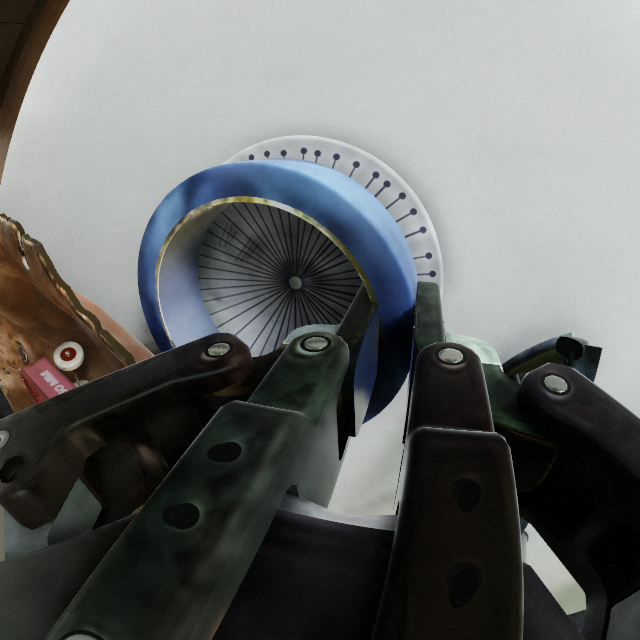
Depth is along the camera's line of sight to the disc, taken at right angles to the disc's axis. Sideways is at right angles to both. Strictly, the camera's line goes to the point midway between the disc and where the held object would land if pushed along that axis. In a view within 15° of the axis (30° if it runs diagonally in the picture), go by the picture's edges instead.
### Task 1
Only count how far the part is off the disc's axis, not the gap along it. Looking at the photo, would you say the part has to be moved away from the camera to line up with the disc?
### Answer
No

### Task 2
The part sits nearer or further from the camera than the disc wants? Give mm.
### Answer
Further, 5 mm.

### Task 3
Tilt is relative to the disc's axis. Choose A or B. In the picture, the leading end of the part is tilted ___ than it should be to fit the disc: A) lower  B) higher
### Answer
B

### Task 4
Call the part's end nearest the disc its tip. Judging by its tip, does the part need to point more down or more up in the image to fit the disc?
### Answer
down

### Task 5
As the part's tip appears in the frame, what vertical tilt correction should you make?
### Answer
Tip tilted down

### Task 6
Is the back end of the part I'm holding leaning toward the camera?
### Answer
No.

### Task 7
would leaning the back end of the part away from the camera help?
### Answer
no
